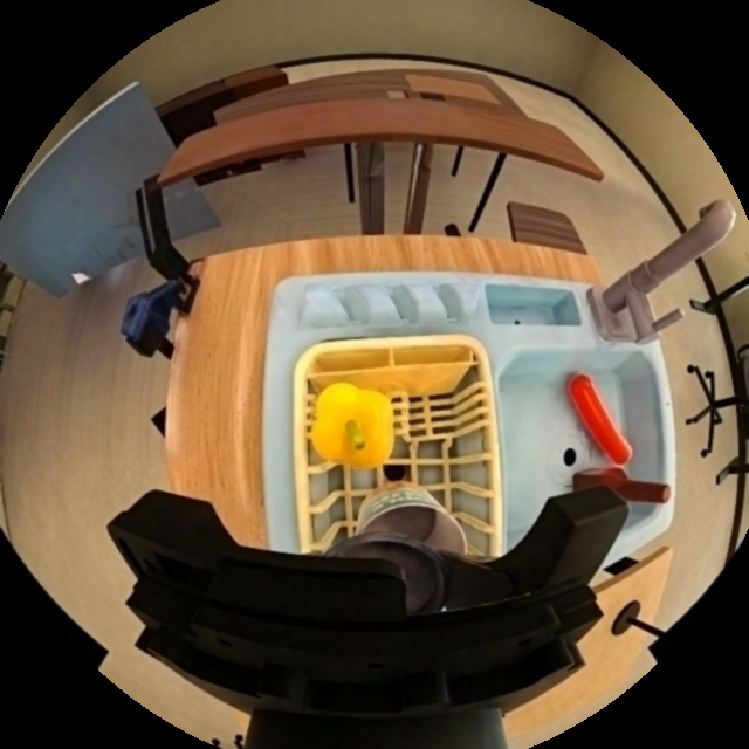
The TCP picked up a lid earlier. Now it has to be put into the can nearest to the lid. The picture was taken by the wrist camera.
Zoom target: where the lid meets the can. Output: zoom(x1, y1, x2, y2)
zoom(200, 350, 530, 680)
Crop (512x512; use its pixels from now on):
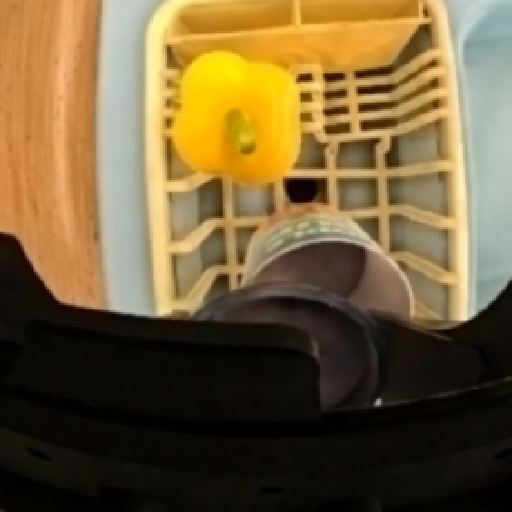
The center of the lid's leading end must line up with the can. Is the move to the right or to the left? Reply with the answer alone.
Right
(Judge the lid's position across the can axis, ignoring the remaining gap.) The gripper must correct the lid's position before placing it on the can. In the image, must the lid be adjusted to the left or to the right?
To the right
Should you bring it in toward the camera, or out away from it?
In toward the camera
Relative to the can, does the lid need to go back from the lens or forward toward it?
Forward toward the lens, 6 mm.
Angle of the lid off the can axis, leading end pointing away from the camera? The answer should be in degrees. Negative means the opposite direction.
-5
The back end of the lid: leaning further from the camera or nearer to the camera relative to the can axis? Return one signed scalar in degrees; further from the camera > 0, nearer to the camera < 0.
+5
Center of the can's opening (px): x=326, y=321
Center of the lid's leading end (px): x=278, y=358
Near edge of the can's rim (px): x=313, y=241
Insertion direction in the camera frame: [0.00, 0.23, 0.97]
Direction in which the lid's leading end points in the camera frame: [0.00, 0.14, 0.99]
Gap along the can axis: 10 mm
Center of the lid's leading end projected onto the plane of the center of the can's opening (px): x=277, y=344
